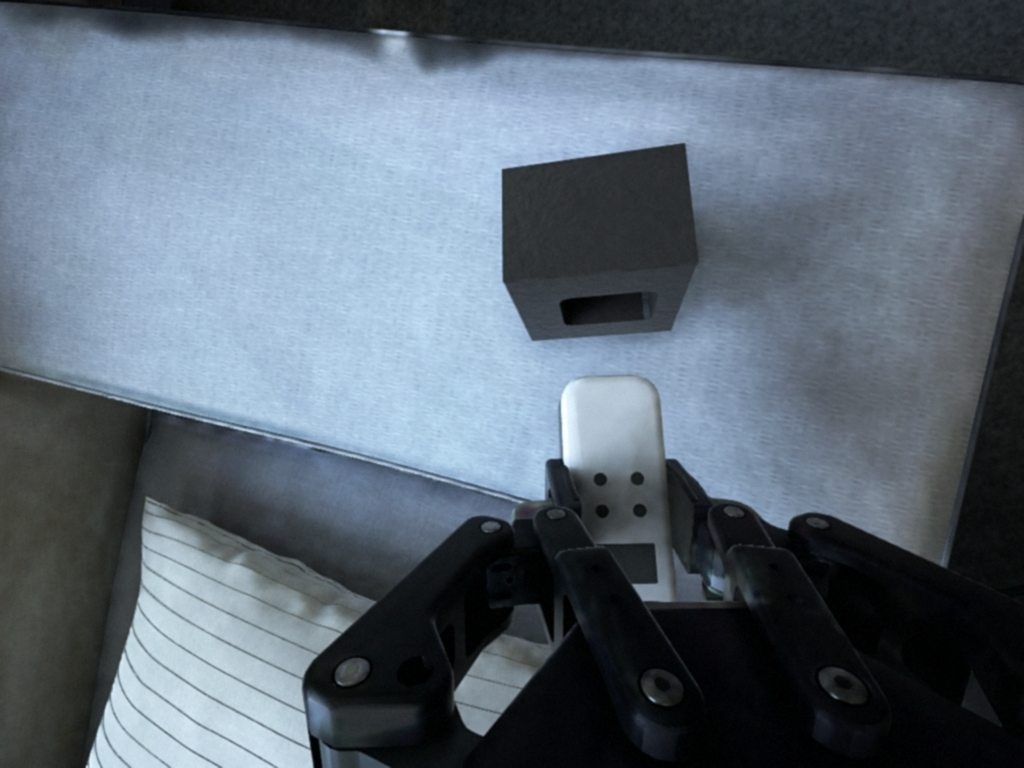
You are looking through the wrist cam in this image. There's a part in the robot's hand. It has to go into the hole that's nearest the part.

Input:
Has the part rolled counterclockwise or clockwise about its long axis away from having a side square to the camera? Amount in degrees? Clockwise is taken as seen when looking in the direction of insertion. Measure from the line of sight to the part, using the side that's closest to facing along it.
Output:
11° clockwise
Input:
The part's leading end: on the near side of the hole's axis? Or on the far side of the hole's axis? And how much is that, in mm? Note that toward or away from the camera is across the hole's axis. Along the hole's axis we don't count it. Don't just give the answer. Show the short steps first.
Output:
Leading end at [604, 381], hole at [607, 309]
Gap along the axis ≈ 27.5 mm
Pushed straight in, it lands at [600, 312]
Its miss has a component of 1.5 px to the far side
Scale that way ≈ 0.98 px/mm
Offset = 1.5 / 0.98 = 1.5 mm
Final answer: 1.5 mm to the far side
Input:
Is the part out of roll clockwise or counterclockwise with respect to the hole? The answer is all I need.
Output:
clockwise
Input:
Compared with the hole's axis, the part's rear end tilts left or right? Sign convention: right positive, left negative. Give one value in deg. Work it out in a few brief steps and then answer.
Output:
Leading end at [604, 381]
50 mm back along its center line: [613, 521]
If it were straight, that would be at [612, 521]
The difference has a component of 0.9 px right
At about 2.95 px/mm, that's 0.9 / 2.95 = 0.3 mm
Its rear end leans asin(0.3 / 50) = 0° that way
Final answer: 0
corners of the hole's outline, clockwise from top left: [558, 299], [659, 290], [652, 319], [564, 326]
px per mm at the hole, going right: 2.7
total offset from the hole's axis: 3.2 mm
